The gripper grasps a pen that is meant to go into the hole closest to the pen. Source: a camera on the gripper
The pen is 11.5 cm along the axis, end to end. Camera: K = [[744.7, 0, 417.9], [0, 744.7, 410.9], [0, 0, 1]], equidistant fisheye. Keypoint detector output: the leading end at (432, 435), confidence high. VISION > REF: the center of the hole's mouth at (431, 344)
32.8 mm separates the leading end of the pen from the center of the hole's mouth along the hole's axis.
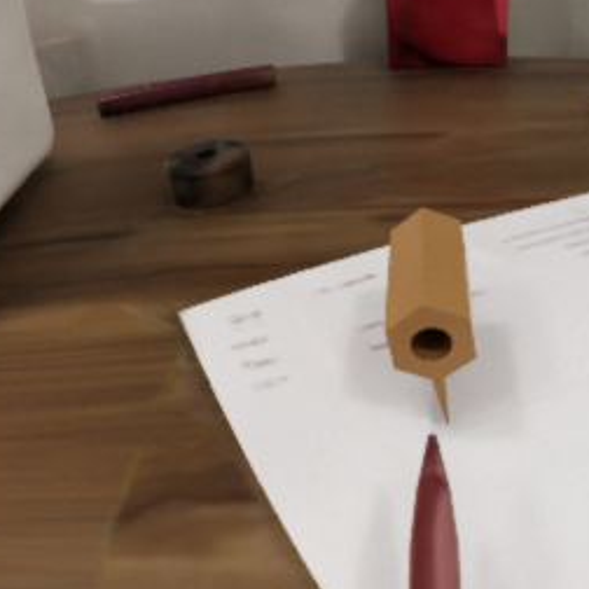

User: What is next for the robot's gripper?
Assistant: It's lined up and straight, so guide it straight in.
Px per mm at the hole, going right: 4.1
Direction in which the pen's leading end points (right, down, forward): [0.00, -0.67, 0.74]
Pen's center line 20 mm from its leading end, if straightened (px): (433, 506)
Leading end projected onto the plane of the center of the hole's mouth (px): (430, 343)
